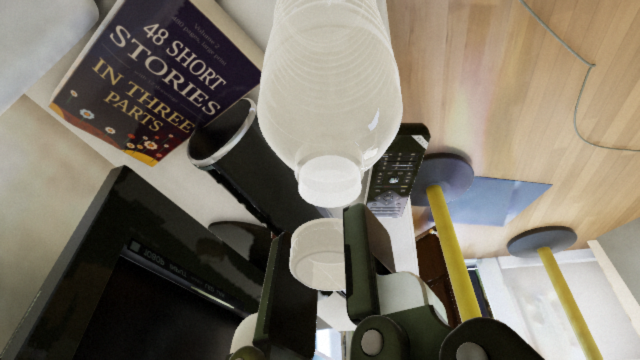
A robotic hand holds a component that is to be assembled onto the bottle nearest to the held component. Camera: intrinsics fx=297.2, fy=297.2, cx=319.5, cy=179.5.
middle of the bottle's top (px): [329, 190]
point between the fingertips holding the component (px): [329, 233]
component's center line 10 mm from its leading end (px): [329, 268]
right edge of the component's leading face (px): [369, 244]
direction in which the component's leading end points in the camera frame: [0.04, -0.66, 0.75]
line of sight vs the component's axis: 53°
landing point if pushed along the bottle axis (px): [329, 212]
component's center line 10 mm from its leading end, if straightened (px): [330, 270]
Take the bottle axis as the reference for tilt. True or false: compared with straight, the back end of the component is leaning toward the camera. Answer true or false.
true
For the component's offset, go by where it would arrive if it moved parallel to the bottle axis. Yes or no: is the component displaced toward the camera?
No
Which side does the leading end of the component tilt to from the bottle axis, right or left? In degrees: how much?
right, 1°
